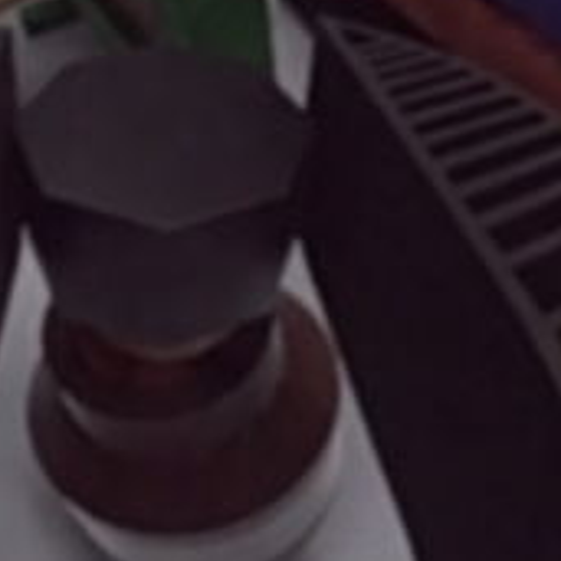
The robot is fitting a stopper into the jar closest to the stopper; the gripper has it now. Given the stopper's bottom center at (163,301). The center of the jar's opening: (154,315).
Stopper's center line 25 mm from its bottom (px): (163,149)
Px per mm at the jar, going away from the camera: 5.5
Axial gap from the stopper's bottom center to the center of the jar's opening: 7.5 mm
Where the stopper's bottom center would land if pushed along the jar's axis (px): (173,333)

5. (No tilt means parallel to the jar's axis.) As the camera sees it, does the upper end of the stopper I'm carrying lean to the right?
Yes

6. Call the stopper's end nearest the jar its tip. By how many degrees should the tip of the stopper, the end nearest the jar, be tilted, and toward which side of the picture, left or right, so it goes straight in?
11° to the right

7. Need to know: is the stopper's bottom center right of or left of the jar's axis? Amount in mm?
Right, 1.7 mm

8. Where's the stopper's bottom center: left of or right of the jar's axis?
Right

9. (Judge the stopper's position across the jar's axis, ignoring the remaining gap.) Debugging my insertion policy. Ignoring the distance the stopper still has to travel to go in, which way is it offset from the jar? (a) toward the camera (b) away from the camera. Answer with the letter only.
a

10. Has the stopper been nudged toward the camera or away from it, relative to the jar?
Toward it
